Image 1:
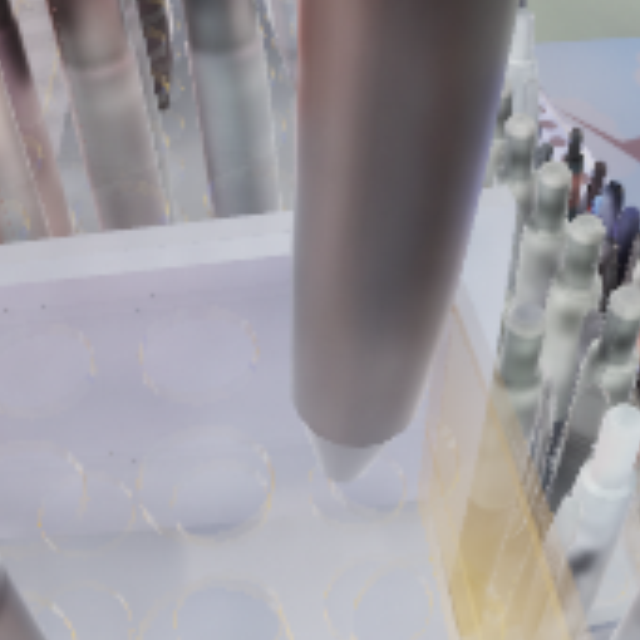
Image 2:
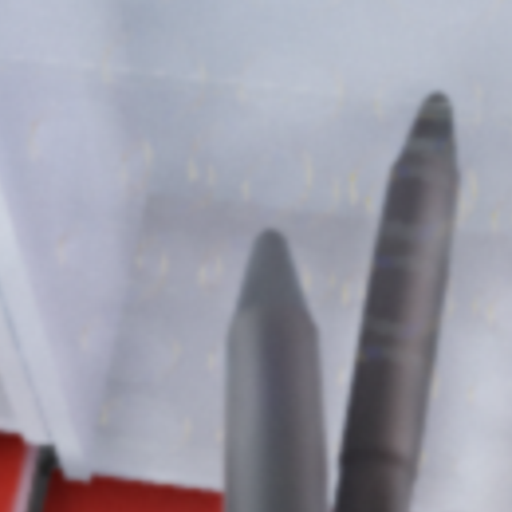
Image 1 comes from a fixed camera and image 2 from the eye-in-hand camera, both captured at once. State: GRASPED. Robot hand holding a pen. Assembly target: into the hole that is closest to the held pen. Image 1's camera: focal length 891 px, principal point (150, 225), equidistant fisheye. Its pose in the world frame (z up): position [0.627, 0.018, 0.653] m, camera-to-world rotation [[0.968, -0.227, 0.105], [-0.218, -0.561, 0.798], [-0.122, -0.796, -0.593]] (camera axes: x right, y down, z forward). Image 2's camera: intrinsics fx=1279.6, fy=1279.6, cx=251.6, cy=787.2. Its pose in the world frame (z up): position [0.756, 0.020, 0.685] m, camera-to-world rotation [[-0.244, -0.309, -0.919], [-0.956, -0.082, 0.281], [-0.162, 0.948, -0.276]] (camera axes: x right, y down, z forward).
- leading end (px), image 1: (342, 468)
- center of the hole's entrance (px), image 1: (393, 455)
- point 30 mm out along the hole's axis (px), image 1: (418, 186)
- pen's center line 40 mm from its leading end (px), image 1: (396, 115)
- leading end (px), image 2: (270, 236)
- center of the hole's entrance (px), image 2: (248, 179)
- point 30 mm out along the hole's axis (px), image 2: (199, 426)
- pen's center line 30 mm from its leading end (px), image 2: (276, 477)
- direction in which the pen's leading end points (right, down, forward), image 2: [-0.02, -0.95, 0.31]
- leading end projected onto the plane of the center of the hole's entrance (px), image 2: (273, 217)
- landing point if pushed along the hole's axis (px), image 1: (341, 485)
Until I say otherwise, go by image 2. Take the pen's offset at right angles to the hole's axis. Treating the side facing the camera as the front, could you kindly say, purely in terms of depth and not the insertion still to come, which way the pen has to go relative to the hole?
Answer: Toward the front
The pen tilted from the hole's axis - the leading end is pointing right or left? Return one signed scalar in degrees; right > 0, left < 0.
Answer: -10
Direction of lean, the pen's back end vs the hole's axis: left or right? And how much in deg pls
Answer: right, 10 degrees
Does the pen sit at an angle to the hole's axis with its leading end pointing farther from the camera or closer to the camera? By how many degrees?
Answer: farther, 3 degrees
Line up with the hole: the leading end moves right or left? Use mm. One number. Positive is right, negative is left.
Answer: -3.4
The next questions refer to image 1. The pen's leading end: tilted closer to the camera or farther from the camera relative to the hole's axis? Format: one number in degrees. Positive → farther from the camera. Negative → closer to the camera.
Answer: 10
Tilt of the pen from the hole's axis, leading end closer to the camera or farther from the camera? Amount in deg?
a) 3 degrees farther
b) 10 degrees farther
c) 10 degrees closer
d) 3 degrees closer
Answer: b
